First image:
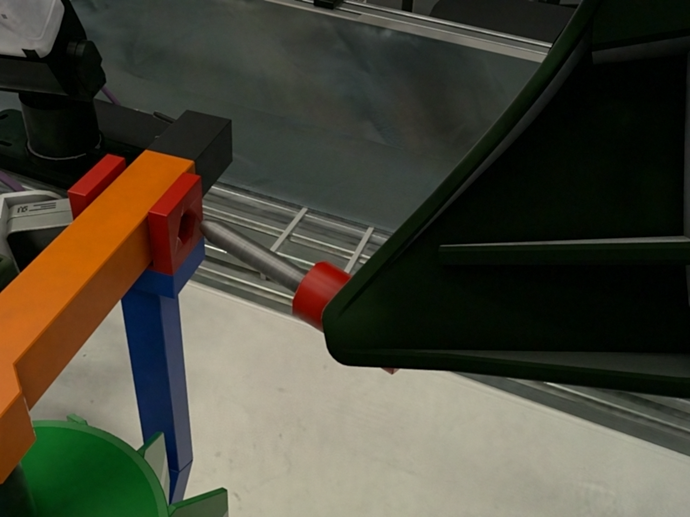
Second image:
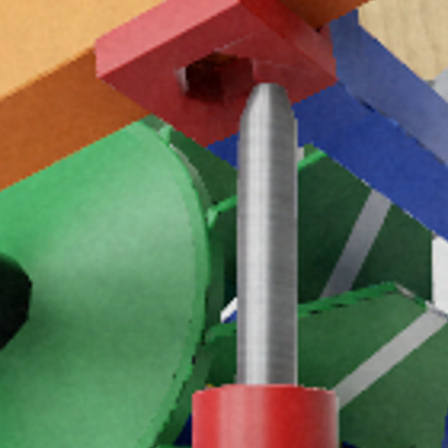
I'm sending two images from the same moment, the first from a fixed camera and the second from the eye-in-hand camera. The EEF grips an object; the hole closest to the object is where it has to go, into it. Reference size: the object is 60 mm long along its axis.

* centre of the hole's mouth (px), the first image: (186, 225)
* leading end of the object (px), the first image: (202, 224)
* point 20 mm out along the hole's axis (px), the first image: (263, 245)
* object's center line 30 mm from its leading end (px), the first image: (301, 282)
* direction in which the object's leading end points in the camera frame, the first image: [-0.84, -0.48, 0.27]
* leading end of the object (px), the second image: (268, 87)
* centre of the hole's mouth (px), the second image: (219, 80)
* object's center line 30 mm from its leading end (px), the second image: (266, 375)
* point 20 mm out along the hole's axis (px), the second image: (241, 250)
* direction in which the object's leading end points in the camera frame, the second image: [0.00, -0.99, 0.14]
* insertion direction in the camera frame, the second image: [-0.13, -0.92, 0.37]
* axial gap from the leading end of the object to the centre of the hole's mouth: 1.9 mm
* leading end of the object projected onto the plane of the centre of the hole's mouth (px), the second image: (266, 71)
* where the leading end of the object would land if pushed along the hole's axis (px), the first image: (195, 222)
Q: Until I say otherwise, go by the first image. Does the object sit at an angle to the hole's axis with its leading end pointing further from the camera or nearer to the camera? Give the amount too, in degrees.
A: further, 5.8°
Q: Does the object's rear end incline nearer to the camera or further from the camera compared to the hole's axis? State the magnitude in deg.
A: nearer, 5.8°
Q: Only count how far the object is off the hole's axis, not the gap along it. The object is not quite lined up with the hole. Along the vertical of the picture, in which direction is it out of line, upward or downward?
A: Upward
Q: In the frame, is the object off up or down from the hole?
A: up
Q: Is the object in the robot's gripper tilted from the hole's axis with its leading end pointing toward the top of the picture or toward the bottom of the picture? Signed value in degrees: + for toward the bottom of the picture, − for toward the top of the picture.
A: -14.9
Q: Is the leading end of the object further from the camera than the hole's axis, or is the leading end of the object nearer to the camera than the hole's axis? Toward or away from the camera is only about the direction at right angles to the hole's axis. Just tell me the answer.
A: further
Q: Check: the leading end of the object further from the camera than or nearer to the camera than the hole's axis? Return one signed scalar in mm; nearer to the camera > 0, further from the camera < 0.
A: -4.8
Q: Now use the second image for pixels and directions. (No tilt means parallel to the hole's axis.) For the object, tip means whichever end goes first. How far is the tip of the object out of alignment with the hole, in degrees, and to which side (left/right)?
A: 8.0 degrees, right
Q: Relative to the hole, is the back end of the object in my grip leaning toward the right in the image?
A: No
